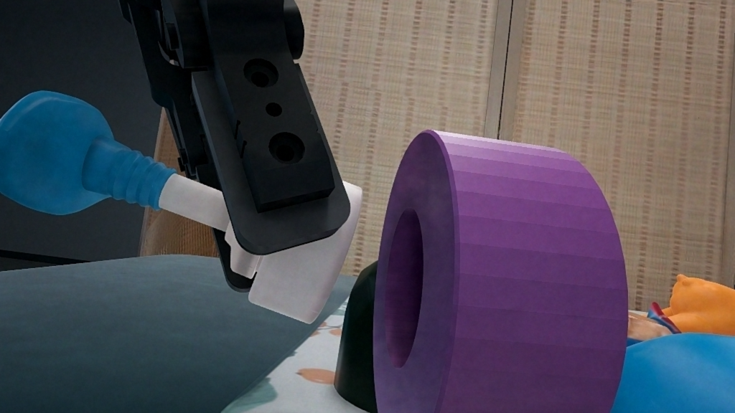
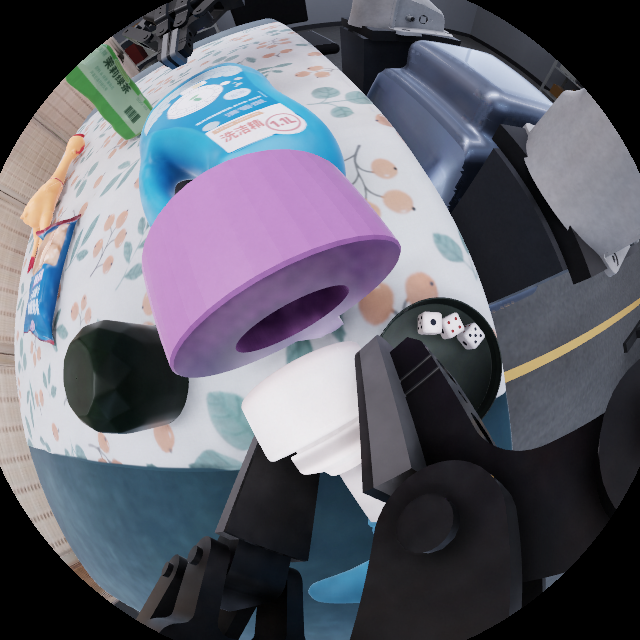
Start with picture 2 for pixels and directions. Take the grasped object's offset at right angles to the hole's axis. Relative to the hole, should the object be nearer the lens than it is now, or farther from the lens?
Farther
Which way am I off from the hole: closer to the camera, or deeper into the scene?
Closer to the camera.
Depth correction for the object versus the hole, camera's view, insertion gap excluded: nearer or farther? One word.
farther
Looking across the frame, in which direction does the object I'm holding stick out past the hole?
To the left.
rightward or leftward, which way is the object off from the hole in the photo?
leftward
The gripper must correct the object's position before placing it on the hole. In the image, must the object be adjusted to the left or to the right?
To the right
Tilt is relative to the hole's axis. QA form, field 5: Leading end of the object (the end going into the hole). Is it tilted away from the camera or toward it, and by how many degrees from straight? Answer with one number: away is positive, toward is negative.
15.1°
